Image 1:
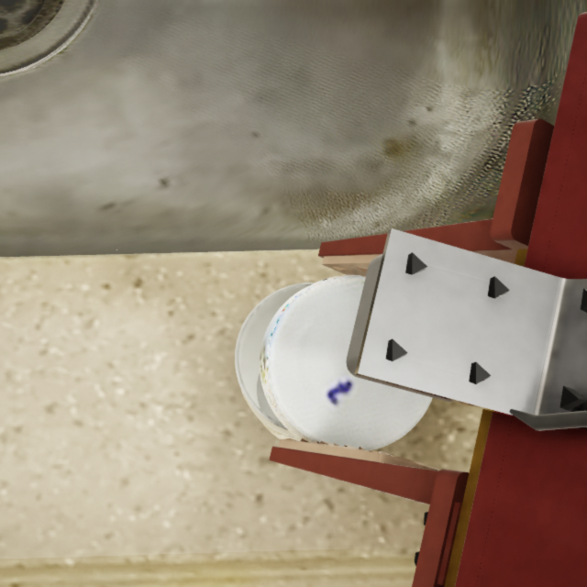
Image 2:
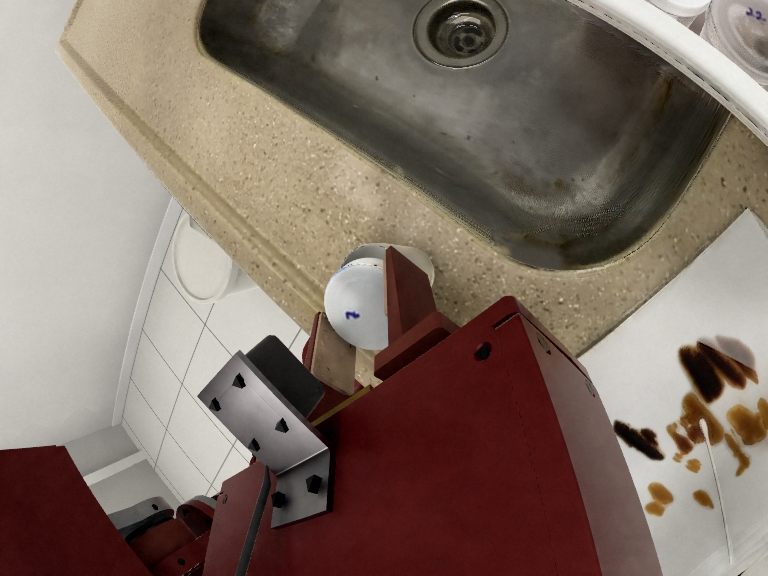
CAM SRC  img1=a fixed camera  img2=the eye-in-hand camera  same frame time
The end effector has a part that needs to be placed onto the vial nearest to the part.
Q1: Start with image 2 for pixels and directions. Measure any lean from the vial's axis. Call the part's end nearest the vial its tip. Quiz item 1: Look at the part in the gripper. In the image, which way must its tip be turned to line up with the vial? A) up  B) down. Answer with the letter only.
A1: B
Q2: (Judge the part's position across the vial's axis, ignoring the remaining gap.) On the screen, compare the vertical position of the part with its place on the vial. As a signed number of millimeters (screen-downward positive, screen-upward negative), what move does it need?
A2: -8.6 mm
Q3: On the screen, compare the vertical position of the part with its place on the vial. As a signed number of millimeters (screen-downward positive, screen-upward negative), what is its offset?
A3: +8.6 mm
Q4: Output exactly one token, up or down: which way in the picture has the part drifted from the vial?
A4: down
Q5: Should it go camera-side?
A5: No.
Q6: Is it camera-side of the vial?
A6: Yes.
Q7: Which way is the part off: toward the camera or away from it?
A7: Toward the camera, 1.8 mm.
